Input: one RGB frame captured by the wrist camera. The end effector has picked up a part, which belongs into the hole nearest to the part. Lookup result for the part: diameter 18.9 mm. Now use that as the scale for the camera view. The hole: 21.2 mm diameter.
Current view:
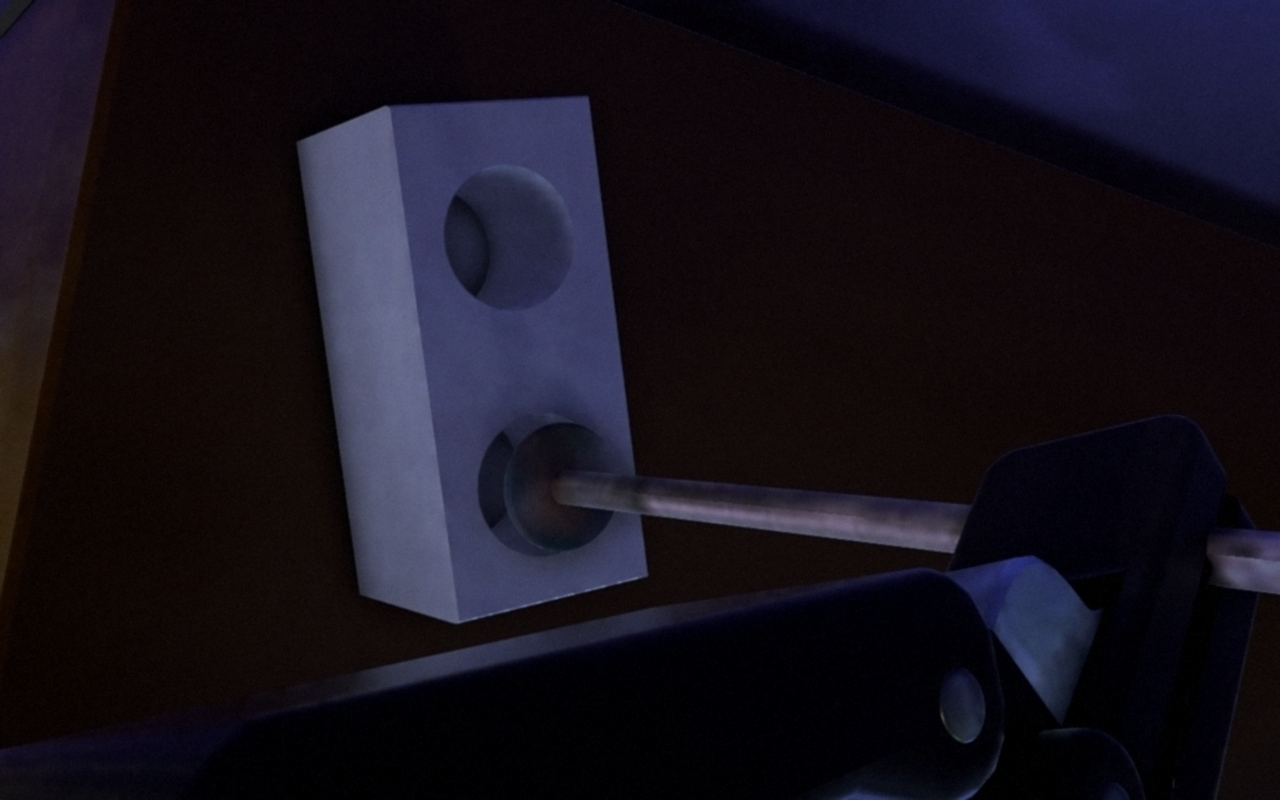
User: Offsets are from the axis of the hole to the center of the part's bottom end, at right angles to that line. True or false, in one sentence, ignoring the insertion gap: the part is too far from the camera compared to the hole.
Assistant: True, it is too far from the camera.
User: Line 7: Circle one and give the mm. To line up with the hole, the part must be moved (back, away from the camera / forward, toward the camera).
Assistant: Forward, toward the camera, 2 mm
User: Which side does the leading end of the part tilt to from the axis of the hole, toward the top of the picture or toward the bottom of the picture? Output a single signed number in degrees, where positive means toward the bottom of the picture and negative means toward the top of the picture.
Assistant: 0
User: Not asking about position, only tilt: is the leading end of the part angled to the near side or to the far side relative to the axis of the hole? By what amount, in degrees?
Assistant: 1° to the near side
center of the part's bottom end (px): [559, 486]
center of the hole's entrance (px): [542, 484]
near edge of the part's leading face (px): [502, 480]
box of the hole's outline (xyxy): [477, 412, 604, 556]
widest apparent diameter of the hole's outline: 144 px
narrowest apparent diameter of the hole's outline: 126 px
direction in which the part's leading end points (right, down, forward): [-0.55, -0.01, 0.84]
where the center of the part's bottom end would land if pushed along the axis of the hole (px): [554, 485]
